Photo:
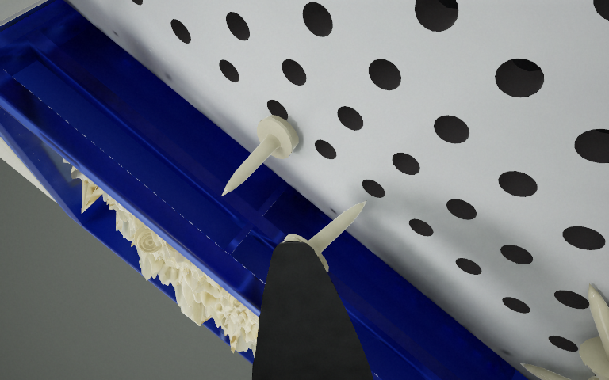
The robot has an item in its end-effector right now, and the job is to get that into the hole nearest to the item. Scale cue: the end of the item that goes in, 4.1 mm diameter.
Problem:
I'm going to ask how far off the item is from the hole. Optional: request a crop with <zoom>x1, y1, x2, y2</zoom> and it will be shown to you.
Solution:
<zoom>300, 180, 420, 300</zoom>
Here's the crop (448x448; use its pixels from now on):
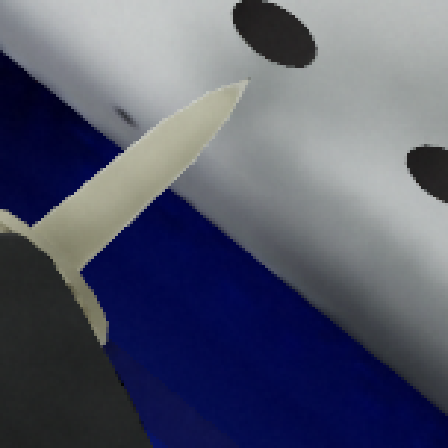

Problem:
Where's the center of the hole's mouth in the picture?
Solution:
(273, 33)

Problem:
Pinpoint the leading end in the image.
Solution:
(250, 76)

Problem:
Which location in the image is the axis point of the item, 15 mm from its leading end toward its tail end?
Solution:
(152, 163)

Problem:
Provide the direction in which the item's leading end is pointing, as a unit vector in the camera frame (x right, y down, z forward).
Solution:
[0.72, -0.56, 0.41]

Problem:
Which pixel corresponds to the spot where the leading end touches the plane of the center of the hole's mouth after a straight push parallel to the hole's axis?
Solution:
(282, 30)

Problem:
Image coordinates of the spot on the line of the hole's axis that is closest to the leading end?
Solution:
(241, 79)

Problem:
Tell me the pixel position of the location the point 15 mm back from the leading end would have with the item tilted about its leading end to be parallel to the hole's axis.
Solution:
(176, 184)

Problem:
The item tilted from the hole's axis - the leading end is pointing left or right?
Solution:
right

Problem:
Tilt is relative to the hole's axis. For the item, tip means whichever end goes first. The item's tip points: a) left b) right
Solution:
b
